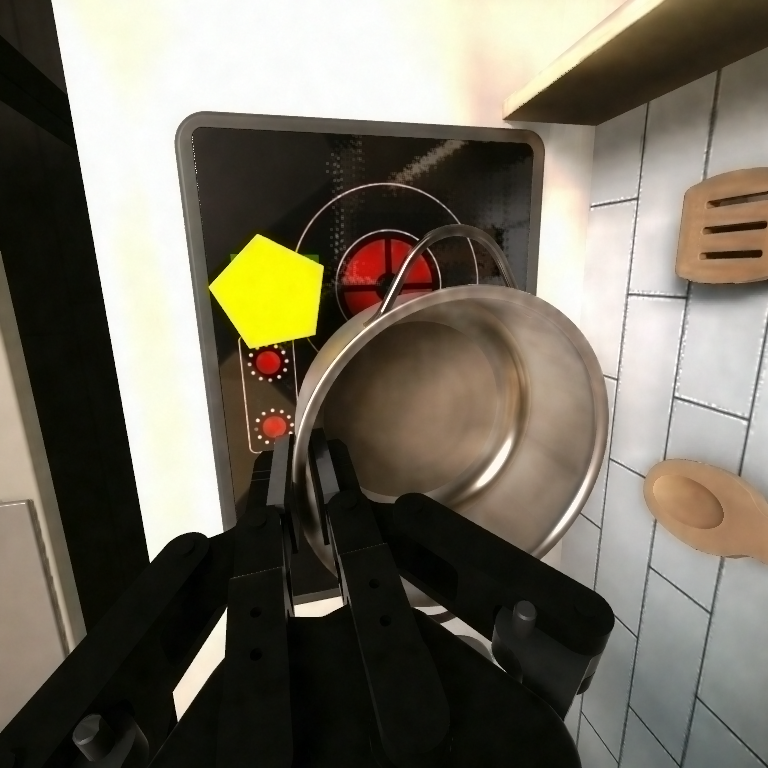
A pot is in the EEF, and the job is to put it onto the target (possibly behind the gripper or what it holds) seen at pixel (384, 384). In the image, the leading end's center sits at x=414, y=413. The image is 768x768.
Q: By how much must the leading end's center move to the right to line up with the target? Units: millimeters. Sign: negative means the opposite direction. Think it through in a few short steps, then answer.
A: Leading end at x=414, y=413, target at x=384, y=384
Gap along the axis ≈ 58.5 mm
Pushed straight on, it lands at x=383, y=383
Its miss has a component of 1.1 px to the left
Scale that way ≈ 1.66 px/mm
Offset = 1.1 / 1.66 = 0.7 mm
=> +0.7
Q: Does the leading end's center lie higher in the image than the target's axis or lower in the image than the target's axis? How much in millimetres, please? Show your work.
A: Leading end at x=414, y=413, target at x=384, y=384
Gap along the axis ≈ 58.5 mm
Pushed straight on, it lands at x=383, y=383
Its miss has a component of 0.3 px toward the top of the picture
Scale that way ≈ 1.66 px/mm
Offset = 0.3 / 1.66 = 0.2 mm
=> Higher, 0.2 mm
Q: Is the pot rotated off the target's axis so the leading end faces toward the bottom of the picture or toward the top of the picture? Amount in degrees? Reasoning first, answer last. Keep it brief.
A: Leading end at x=414, y=413
50 mm back along its center line: x=464, y=458
If it were straight, that would be at x=458, y=454
The difference has a component of 5.0 px toward the bottom of the picture
At about 2.62 px/mm, that's 5.0 / 2.62 = 1.9 mm
Its rear end leans asin(1.9 / 50) = 2° that way, so its leading end points toward the top of the picture
=> Up, 2 degrees
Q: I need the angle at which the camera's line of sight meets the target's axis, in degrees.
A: 20 degrees
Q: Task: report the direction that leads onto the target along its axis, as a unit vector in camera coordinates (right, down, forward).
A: [-0.25, -0.23, 0.94]
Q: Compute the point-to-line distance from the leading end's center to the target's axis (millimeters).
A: 0.7 mm
